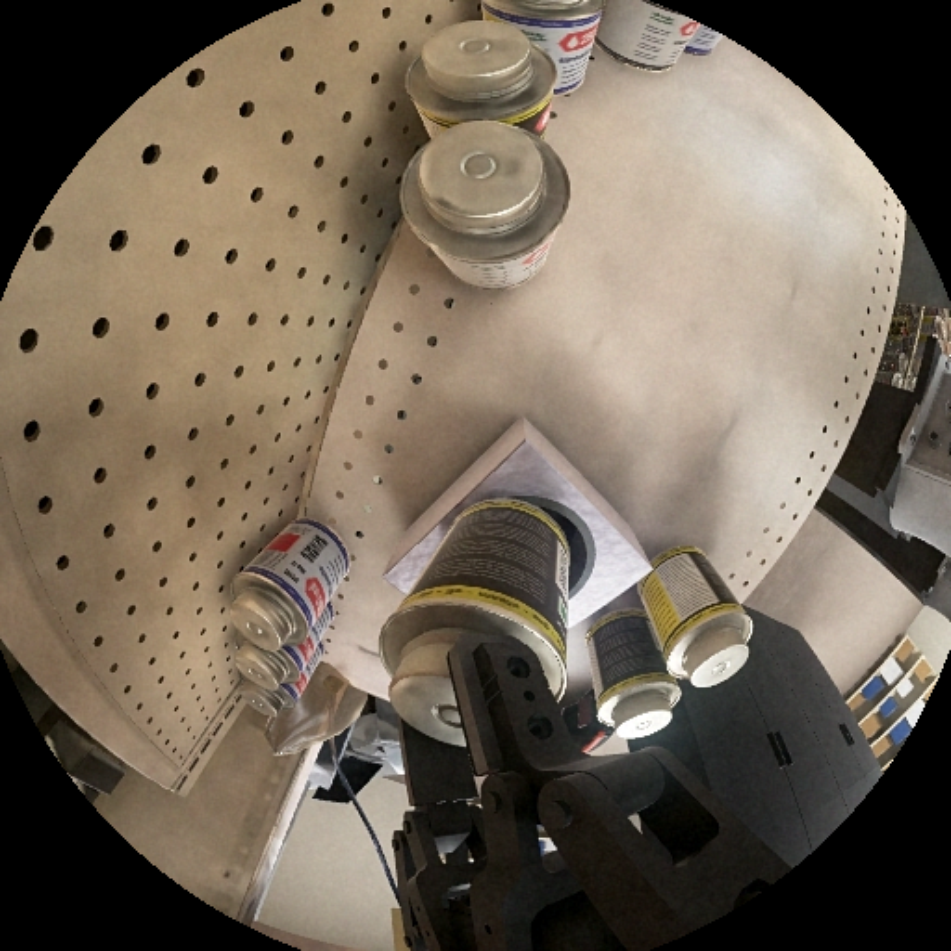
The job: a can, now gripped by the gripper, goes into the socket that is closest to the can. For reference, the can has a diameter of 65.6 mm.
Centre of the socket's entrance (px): [523, 562]
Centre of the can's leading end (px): [506, 556]
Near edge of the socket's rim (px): [523, 504]
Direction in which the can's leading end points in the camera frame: [0.23, -0.31, 0.92]
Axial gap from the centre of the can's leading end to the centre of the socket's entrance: 0.94 cm
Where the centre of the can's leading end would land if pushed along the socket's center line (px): [506, 546]
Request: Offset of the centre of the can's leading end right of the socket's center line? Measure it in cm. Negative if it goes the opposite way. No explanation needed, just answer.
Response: -0.91
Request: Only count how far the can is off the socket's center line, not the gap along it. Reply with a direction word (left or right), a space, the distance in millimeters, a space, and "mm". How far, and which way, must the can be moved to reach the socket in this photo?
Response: right 9.1 mm
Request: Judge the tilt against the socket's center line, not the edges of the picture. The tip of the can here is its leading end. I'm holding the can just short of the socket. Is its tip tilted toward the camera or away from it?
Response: Away from the camera.
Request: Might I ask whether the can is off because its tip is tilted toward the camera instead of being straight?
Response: No
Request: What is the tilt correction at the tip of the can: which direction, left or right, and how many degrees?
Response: Left, 8°
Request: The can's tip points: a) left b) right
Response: b
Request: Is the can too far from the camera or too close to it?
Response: Too close to the camera, by 10.7 mm.
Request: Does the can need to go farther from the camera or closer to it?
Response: Farther from the camera, by 10.7 mm.
